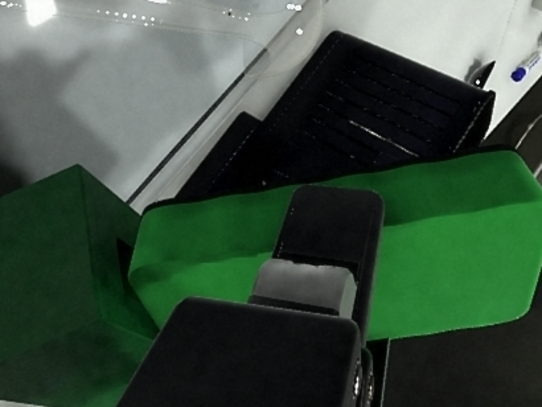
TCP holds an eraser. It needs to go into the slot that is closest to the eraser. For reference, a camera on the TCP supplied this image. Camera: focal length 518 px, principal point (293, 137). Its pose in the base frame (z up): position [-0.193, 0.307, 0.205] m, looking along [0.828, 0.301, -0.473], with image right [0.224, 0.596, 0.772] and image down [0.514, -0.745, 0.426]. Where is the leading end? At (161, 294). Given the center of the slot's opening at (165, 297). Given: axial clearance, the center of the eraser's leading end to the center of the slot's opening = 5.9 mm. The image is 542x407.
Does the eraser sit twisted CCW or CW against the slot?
It sits twisted 14.6° CW.
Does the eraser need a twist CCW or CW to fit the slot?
It needs a 14.6° twist CCW.
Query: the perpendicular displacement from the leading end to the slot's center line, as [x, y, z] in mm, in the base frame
[18.4, 3.5, -5.6]
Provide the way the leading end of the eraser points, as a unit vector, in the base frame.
[-0.09, -0.70, -0.71]
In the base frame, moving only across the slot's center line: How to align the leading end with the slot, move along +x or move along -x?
+x
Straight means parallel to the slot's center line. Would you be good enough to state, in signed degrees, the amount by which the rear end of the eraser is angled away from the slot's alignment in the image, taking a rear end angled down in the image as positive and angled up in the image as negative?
+14.2°
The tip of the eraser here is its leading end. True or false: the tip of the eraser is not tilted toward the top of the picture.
False
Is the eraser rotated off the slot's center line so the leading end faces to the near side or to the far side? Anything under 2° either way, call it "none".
none
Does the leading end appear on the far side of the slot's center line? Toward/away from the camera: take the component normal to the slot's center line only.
no
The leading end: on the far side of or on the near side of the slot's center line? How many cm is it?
near side, 1.9 cm
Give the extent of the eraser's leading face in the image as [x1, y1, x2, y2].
[121, 209, 189, 369]
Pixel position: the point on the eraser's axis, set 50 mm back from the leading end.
(335, 266)
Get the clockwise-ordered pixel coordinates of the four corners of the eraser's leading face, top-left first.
(135, 209), (189, 306), (184, 369), (121, 277)
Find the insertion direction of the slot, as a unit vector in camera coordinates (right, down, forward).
[-0.91, 0.40, 0.00]
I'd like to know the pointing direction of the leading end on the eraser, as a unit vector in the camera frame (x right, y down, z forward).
[-0.98, 0.17, 0.04]
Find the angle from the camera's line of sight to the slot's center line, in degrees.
71.1°
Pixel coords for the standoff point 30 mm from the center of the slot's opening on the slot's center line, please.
(251, 259)
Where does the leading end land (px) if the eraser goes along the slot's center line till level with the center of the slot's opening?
(142, 302)
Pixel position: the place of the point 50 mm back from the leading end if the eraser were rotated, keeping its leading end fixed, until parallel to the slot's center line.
(322, 222)
